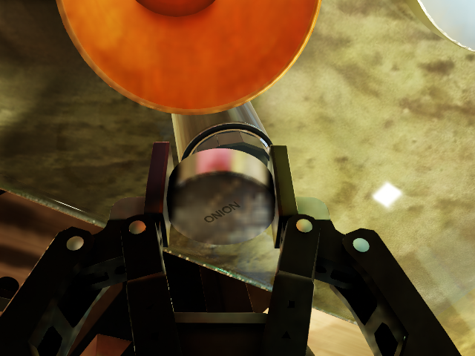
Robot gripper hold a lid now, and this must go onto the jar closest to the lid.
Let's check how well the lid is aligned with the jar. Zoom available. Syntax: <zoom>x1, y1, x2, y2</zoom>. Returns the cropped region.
<zoom>70, 40, 300, 270</zoom>
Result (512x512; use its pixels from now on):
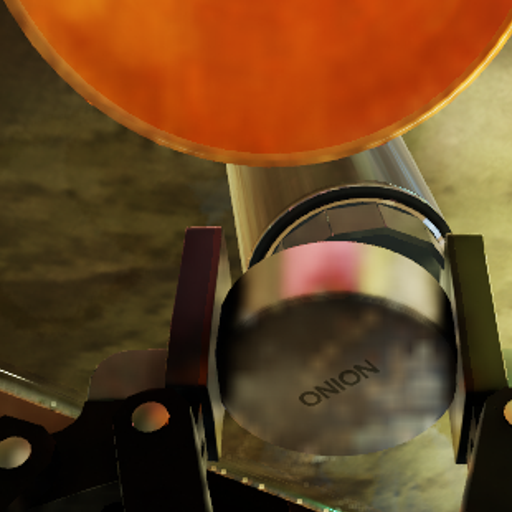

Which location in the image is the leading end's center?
(337, 331)

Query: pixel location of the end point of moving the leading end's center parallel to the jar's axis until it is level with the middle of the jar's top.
(332, 315)

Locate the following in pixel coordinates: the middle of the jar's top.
(364, 312)

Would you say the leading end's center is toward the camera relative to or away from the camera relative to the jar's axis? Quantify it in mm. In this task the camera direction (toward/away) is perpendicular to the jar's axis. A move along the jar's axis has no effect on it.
2 mm toward

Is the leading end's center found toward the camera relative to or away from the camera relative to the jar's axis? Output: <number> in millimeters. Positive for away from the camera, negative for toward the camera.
-2

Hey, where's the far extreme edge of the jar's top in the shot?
(385, 383)

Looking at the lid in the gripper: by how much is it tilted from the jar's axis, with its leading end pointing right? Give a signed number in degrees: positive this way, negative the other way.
11

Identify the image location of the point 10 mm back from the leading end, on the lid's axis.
(337, 371)

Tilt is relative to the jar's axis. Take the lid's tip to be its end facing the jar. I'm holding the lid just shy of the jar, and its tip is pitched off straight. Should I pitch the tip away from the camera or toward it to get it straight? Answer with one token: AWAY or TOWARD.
AWAY

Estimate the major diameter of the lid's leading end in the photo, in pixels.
236

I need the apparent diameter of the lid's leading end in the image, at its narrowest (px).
167

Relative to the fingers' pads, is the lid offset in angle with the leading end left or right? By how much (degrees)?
0°

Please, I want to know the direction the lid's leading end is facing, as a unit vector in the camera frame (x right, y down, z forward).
[-0.03, -0.69, 0.72]
